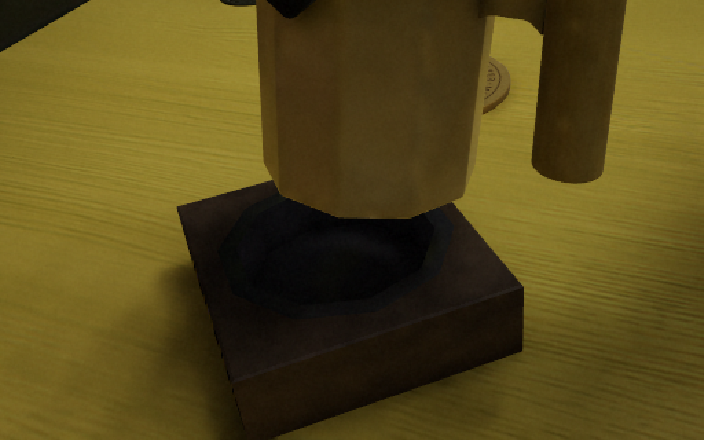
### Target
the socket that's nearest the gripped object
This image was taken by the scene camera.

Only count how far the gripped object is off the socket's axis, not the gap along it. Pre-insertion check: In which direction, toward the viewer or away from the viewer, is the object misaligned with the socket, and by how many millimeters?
Toward the viewer, 4 mm
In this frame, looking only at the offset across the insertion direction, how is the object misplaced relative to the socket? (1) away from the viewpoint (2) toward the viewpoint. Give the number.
2
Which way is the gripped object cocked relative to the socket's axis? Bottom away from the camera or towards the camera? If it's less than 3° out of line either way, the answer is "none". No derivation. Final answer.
towards
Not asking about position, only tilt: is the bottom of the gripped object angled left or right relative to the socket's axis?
left
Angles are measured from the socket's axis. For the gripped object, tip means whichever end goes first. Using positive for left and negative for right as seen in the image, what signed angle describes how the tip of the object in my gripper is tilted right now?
8°
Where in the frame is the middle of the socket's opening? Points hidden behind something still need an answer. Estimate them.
[335, 238]
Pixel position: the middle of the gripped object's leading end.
[369, 167]
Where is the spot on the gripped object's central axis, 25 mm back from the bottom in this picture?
[372, 108]
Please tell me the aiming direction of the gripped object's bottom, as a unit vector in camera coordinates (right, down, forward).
[-0.03, 0.85, 0.52]
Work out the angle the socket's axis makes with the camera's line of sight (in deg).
53
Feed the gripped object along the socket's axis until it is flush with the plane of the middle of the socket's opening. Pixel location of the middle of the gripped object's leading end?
[377, 239]
